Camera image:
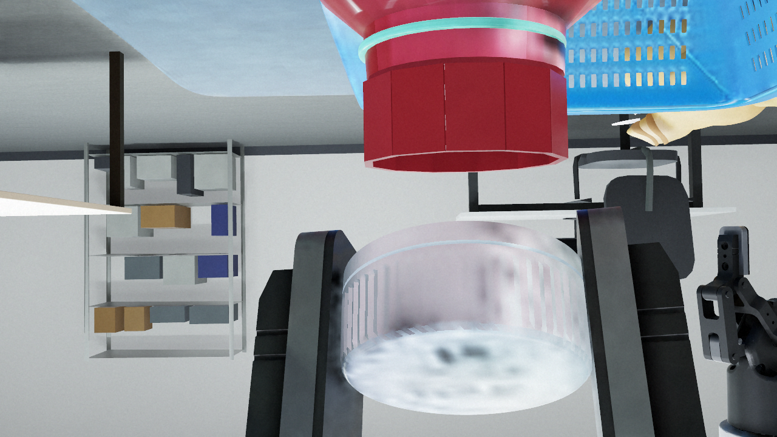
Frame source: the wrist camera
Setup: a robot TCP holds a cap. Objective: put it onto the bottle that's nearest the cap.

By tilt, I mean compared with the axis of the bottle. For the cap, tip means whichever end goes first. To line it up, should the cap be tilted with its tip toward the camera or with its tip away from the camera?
Tilt it 29° with its tip toward the camera.
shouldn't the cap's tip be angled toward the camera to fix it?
yes
